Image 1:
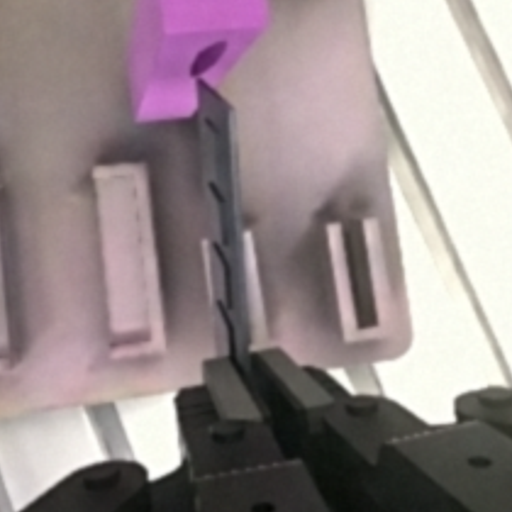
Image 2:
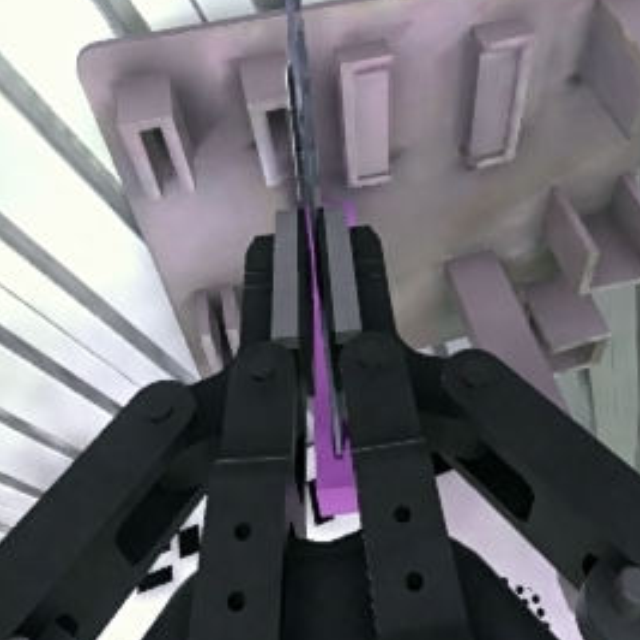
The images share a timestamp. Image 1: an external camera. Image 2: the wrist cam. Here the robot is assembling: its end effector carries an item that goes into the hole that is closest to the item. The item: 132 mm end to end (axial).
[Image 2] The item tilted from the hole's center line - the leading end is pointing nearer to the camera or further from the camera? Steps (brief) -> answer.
Leading end at (338, 415)
50 mm back along its center line: (323, 268)
If it were straight, that would be at (327, 323)
The difference has a component of 64.0 px further from the camera
At about 3.4 px/mm, that's 64.0 / 3.4 = 18.8 mm
Its rear end leans asin(18.8 / 50) = 22° that way, so its leading end points nearer to the camera
Answer: Nearer
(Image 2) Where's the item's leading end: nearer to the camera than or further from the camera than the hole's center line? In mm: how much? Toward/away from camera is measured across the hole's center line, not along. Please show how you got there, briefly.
Image 2: leading end at (338, 415), hole at (337, 406)
Image 1: leading end at (213, 92), hole at (206, 60)
Let g be the gap along the axis, d the offset away from image 2's camera, and s the offset to the right in image 2
s ≈ 0.0 mm
In image 2 it looks -2.4 mm out along the axis: 0.42 g + 0.91 d = -2.4
In image 1 it looks 6.1 mm out along the axis: 0.98 g + 0.21 d - 0.03 s = 6.1
Solving: g = 7.5 mm, d = -6.1 mm
Answer: 6.1 mm nearer
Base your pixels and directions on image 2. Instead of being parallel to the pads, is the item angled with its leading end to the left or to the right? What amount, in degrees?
0°
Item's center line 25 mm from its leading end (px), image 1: (221, 212)
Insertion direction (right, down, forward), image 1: [-0.12, -0.99, 0.12]
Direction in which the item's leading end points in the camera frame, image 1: [-0.06, -0.96, -0.26]
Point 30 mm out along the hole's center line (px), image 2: (331, 357)
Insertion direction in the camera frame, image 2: [0.03, 0.69, 0.73]
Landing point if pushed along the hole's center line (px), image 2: (339, 426)
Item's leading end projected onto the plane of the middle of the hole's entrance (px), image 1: (208, 53)
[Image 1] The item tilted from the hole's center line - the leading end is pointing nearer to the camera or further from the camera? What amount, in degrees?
22° nearer
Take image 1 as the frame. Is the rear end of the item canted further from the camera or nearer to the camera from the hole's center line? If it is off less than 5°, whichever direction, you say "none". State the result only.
Further
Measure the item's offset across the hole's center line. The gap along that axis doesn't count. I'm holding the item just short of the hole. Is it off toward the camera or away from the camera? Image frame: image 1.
It's off toward the camera.
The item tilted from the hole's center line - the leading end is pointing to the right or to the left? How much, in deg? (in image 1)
3° right
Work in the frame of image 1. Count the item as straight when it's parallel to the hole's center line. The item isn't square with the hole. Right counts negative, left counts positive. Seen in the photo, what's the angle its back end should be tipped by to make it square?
-3°
